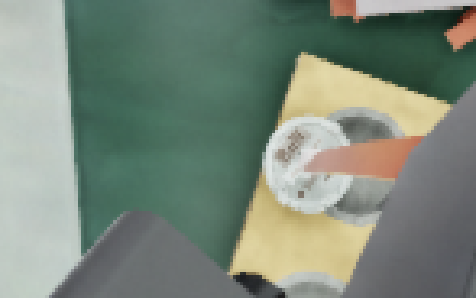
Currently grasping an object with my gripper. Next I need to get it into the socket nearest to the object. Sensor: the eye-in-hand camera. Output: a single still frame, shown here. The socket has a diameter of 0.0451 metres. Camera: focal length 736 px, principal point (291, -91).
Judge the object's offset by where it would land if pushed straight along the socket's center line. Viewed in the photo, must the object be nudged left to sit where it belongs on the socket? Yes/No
No

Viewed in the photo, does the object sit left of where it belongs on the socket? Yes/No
Yes
